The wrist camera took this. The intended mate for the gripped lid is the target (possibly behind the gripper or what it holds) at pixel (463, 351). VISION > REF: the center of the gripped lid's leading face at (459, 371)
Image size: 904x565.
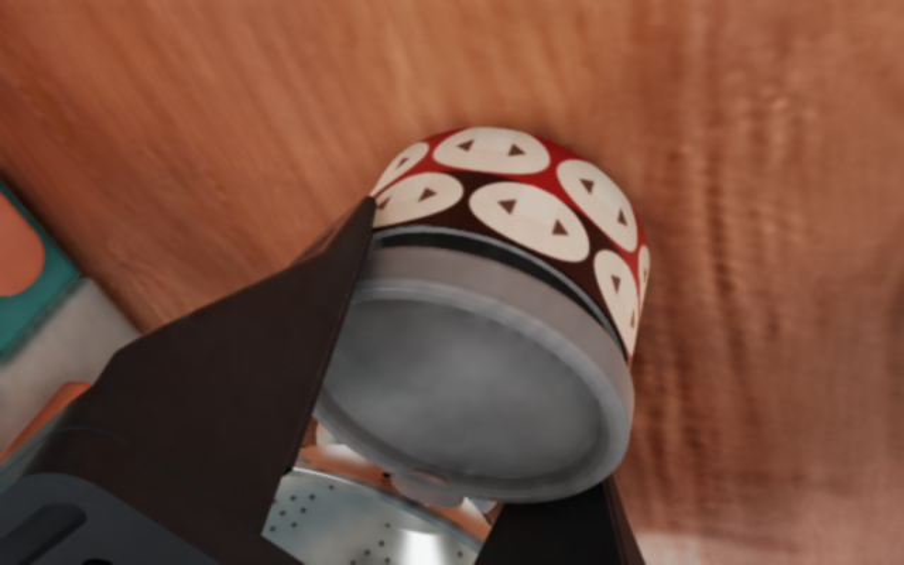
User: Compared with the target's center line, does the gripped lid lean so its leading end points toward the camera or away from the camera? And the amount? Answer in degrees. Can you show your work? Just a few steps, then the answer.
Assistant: If it were straight, the gripped lid would be seen about 54° from end-on
It's seen about 55° from end-on
Its tail end leans 55 - 54 = 1° away from the camera, so its leading end points toward the camera
So: 1° toward
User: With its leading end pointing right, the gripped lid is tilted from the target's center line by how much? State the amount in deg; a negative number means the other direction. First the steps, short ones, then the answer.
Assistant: Leading end at (459, 371)
10 mm back along its center line: (444, 413)
If it were straight, that would be at (443, 412)
The difference has a component of 1.8 px right
At about 5.38 px/mm, that's 1.8 / 5.38 = 0.3 mm
Its tail end leans asin(0.3 / 10) = 2° that way, so its leading end points left
So: -2
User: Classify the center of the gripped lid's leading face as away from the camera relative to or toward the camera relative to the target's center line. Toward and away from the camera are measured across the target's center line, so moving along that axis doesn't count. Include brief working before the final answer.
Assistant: Leading end at (459, 371), target at (463, 351)
Gap along the axis ≈ 2.5 mm
Pushed straight on, it lands at (463, 361)
Its miss has a component of 9.7 px away from the camera
Scale that way ≈ 3.11 px/mm
Offset = 9.7 / 3.11 = 3.1 mm
So: away
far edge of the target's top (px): (432, 431)
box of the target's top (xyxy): [313, 223, 627, 449]
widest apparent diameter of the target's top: 328 px
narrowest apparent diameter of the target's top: 205 px
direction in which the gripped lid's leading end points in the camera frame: [0.28, -0.70, 0.65]
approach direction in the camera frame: [0.30, -0.67, 0.67]
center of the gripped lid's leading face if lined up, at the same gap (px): (460, 361)
